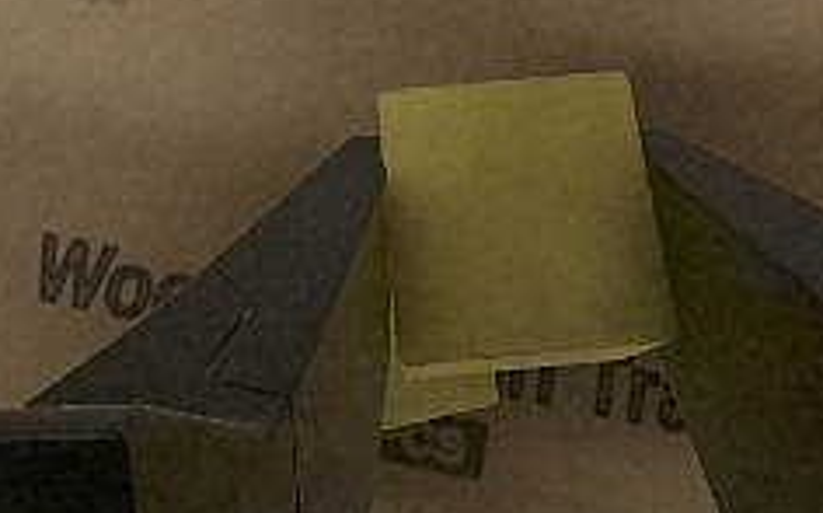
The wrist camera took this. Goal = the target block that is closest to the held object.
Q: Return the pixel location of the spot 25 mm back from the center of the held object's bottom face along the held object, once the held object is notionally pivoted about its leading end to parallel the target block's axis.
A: (524, 258)

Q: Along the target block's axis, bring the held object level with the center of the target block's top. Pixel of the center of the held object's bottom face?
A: (486, 246)

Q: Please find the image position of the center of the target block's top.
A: (387, 324)

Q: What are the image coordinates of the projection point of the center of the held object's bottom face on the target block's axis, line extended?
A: (383, 343)

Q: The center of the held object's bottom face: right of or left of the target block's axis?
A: Right

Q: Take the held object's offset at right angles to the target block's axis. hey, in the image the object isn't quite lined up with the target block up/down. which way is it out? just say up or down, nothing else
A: up

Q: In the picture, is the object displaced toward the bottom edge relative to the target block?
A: No

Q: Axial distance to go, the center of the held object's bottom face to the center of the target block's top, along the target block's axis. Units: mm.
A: Can't tell exactly when looking along the axis: roughly 14 to 30 mm. A side view would help.

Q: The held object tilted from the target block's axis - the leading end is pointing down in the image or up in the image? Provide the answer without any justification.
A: Down

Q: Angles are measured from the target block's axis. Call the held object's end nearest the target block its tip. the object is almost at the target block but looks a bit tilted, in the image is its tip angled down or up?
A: its tip is angled down.

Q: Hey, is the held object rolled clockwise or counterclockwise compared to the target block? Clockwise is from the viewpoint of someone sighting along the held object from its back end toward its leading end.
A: Clockwise

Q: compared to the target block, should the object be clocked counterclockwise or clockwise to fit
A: counterclockwise

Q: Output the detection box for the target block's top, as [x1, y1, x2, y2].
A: [278, 207, 501, 449]

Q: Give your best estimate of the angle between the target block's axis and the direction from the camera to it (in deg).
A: 5.4°

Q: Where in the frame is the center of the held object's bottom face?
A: (500, 250)

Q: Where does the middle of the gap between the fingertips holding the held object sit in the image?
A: (485, 179)

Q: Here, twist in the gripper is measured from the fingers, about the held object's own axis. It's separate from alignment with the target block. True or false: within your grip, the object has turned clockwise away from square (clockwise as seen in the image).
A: False

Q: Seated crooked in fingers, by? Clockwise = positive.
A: -3.2°
